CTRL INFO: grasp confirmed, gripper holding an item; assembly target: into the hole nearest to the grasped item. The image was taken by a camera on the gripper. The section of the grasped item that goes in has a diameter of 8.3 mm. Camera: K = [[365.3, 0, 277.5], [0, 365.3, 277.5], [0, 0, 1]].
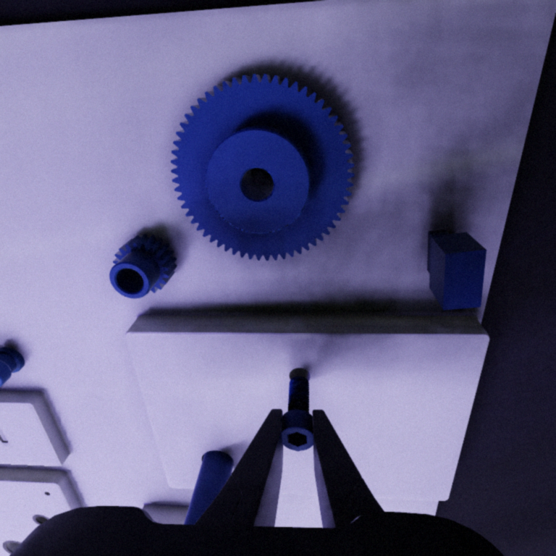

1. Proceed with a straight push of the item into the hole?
Yes. It's lined up and straight, so guide it straight in.
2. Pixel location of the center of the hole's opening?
(299, 376)
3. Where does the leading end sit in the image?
(299, 382)
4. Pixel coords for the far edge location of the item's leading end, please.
(298, 389)
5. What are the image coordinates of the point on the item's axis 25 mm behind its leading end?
(297, 431)
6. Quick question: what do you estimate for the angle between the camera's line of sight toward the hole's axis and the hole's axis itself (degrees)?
42.0 degrees
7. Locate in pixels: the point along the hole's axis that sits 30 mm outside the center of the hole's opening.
(297, 433)
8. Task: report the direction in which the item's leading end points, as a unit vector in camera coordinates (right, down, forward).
[0.08, -0.46, 0.89]
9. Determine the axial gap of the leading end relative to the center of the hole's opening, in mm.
3.9 mm
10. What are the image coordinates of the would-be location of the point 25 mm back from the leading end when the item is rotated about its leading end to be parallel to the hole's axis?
(297, 430)
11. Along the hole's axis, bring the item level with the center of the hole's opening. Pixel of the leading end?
(299, 376)
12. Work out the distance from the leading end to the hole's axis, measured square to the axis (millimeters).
0.2 mm
